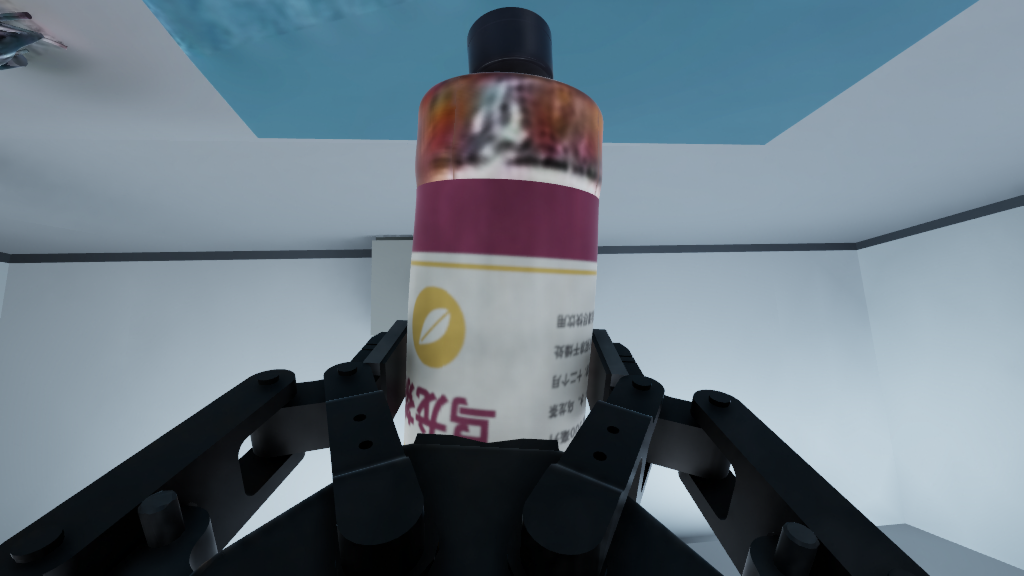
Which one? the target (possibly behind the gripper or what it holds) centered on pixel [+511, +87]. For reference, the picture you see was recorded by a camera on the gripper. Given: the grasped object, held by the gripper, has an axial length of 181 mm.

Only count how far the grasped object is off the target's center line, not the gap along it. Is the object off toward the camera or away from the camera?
toward the camera
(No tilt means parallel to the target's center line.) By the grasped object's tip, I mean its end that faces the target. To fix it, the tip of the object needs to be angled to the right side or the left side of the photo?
It needs to be angled to the left side.
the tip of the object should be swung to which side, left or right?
left
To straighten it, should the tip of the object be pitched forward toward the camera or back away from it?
The tip should be pitched back away from the camera.
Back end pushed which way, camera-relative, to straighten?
Toward the camera.
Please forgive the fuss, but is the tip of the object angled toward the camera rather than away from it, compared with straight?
Yes
